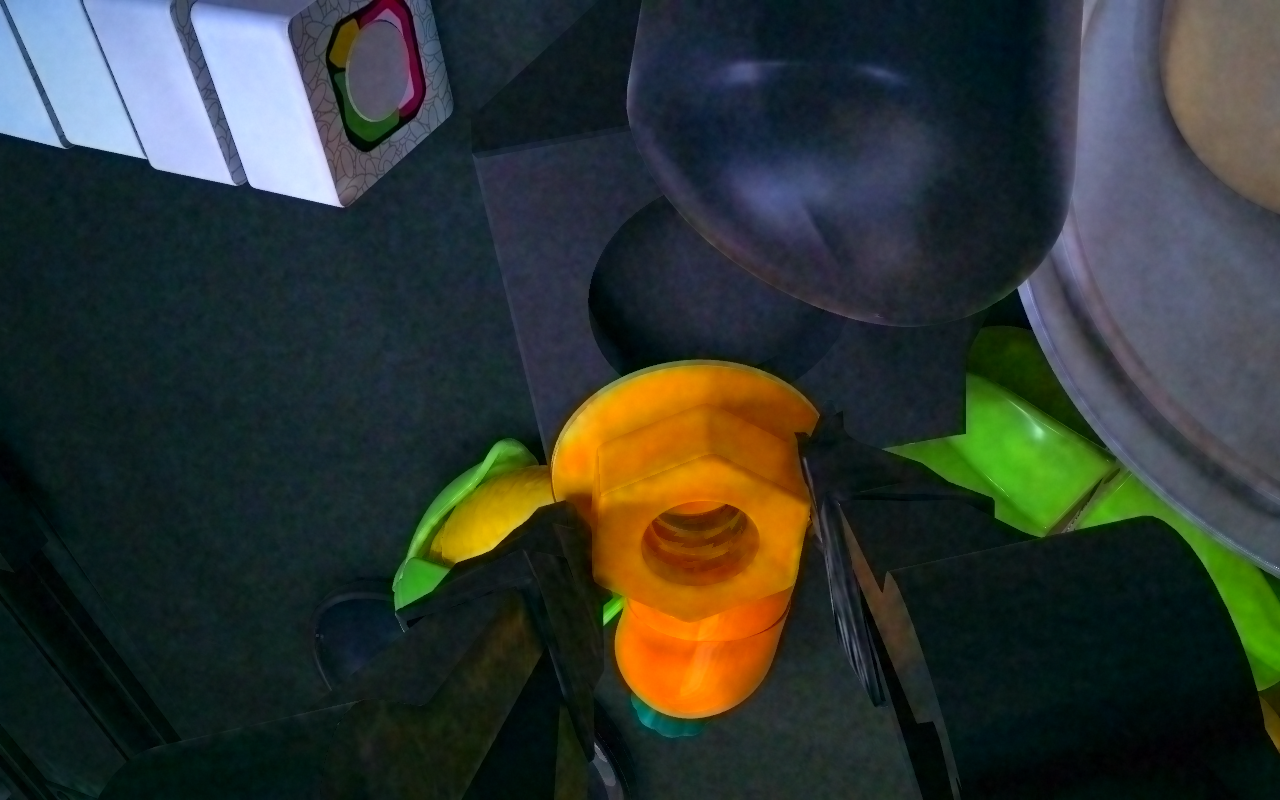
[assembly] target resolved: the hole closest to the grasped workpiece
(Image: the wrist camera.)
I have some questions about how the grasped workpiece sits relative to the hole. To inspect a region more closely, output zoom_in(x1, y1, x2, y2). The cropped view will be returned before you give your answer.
zoom_in(240, 40, 830, 630)
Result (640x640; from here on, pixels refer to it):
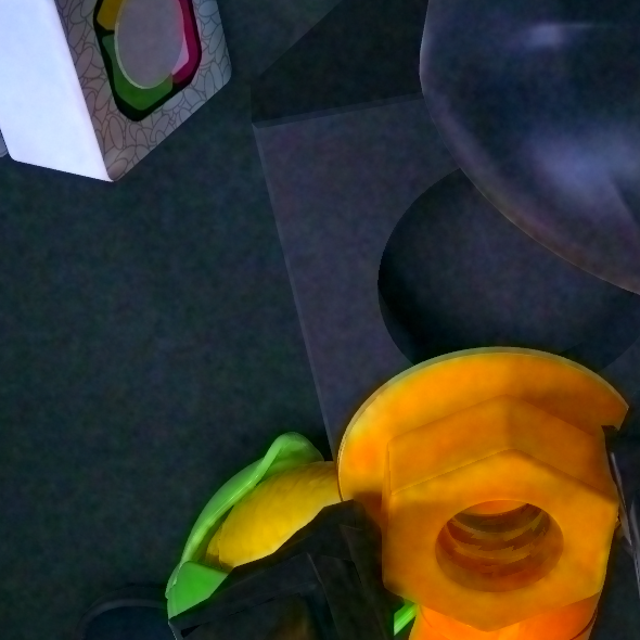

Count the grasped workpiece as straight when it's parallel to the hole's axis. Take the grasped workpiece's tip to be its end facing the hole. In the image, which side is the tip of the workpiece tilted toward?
Right

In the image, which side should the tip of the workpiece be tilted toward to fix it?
Left

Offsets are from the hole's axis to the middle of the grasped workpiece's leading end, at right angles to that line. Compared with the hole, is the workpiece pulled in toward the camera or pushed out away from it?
Pushed out

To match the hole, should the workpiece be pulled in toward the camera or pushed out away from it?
Pulled in

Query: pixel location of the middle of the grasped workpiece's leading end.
(490, 468)

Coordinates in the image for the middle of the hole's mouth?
(523, 280)

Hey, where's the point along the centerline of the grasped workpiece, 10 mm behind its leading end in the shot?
(497, 530)

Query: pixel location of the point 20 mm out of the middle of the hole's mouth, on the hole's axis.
(551, 375)

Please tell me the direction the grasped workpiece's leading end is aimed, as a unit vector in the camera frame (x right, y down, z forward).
[-0.05, -0.63, 0.78]

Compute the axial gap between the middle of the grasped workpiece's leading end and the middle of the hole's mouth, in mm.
27 mm

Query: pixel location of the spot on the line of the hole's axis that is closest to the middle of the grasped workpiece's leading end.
(562, 414)

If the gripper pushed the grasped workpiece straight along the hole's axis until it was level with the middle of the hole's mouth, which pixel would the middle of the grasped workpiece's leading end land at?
(460, 331)
